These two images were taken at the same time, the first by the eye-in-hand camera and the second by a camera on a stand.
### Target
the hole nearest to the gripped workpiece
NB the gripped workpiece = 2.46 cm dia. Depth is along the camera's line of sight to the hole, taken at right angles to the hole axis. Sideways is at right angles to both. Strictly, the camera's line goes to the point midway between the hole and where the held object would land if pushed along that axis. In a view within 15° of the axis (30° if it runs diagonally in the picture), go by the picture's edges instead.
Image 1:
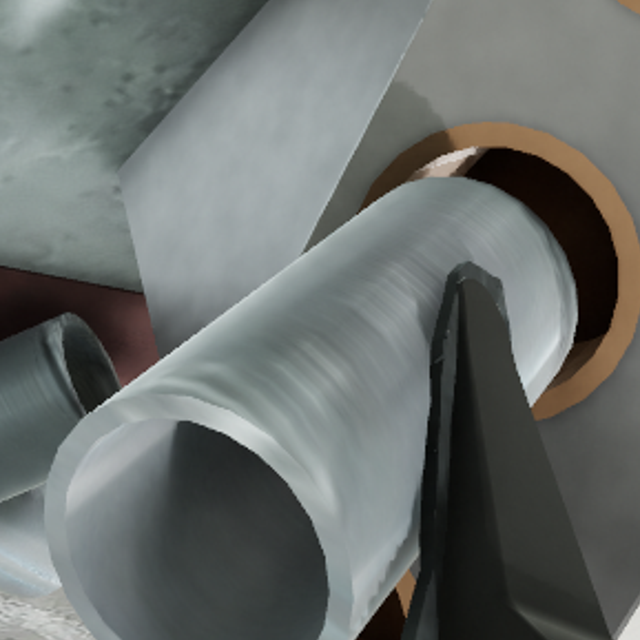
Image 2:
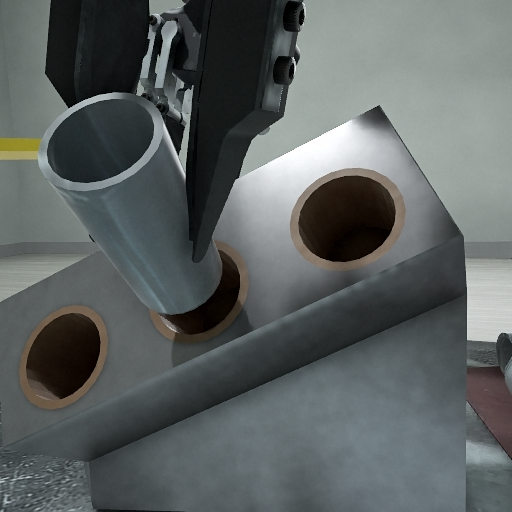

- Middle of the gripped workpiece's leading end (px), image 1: [457, 295]
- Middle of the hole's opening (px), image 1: [491, 275]
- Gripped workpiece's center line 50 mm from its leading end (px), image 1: [214, 535]
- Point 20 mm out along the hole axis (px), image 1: [440, 306]
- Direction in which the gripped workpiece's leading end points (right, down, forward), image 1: [0.39, -0.30, 0.87]
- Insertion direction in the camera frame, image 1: [0.30, -0.11, 0.95]
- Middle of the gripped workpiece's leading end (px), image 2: [178, 273]
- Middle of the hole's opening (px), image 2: [197, 289]
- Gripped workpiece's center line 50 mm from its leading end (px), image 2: [106, 150]
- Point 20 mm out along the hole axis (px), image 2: [163, 261]
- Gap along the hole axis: 12.3 mm
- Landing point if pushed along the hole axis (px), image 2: [198, 289]
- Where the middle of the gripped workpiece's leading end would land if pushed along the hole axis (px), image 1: [487, 277]
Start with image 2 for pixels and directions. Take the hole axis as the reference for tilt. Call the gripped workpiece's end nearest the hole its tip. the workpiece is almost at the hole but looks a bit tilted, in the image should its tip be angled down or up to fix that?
its tip should be angled up.
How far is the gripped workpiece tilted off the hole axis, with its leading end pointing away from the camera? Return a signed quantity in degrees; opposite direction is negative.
+5.9
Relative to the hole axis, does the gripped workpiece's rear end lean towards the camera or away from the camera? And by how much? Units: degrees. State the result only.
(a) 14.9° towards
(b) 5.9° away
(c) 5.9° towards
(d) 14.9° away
c
